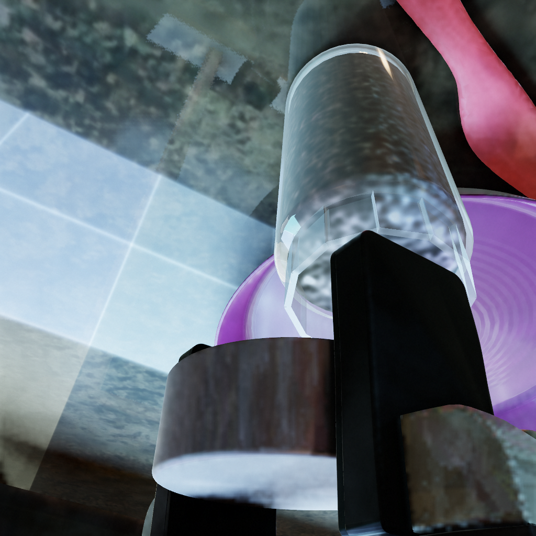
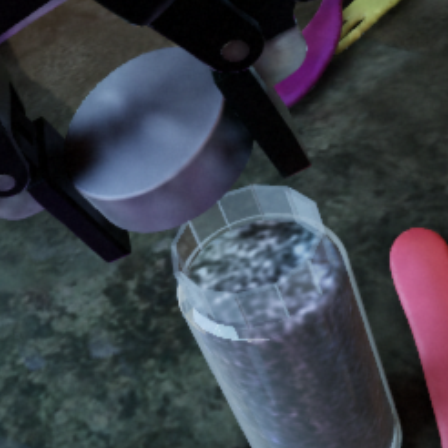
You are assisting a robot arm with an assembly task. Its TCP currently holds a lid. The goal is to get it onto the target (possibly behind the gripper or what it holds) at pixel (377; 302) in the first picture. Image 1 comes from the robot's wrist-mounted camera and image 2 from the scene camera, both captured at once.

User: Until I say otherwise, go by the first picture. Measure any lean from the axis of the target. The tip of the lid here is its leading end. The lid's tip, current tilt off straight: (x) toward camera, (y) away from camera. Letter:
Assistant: x
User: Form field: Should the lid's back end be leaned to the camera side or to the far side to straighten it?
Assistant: The back end should be leaned 14.2° to the camera side.
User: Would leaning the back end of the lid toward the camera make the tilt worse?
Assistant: No
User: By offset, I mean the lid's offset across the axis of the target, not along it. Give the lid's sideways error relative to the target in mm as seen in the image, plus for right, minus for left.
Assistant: -15.5 mm
